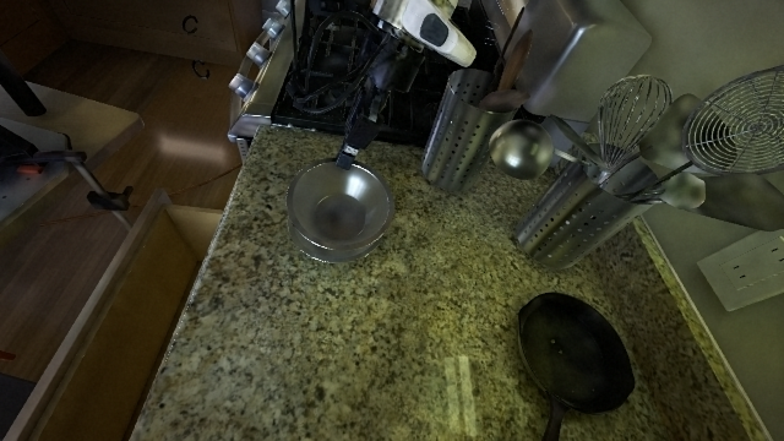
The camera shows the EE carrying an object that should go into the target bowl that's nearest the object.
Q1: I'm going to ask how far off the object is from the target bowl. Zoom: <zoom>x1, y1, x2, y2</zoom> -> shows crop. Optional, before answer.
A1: <zoom>220, 150, 380, 310</zoom>
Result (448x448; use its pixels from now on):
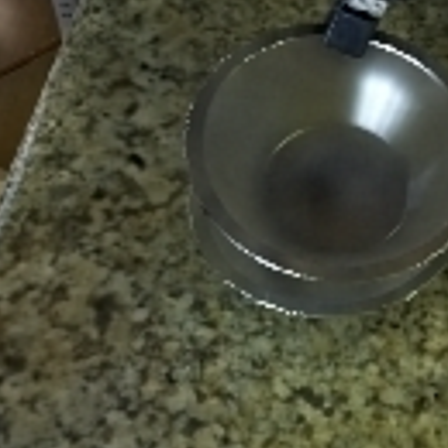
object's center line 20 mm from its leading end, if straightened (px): x=336, y=166
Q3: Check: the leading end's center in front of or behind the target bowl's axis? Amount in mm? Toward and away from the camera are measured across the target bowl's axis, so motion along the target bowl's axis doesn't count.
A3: Hard to tell from this view: probably between 4.0 mm in front and 6.0 mm behind. I'd look again from closer, or from another side.
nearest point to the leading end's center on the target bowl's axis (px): x=331, y=190
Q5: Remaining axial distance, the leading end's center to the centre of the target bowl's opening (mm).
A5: Can't tell exactly from this far: about 1 to 49 mm. A closer look would settle it.
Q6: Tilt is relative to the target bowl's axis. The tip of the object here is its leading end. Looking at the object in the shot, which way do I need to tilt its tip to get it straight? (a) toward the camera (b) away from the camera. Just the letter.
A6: a
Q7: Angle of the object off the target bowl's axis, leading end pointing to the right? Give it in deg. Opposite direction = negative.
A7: -2.4
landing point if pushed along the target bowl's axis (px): x=333, y=196
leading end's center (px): x=334, y=189
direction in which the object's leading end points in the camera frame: [-0.22, 0.45, 0.86]
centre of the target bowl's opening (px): x=330, y=197
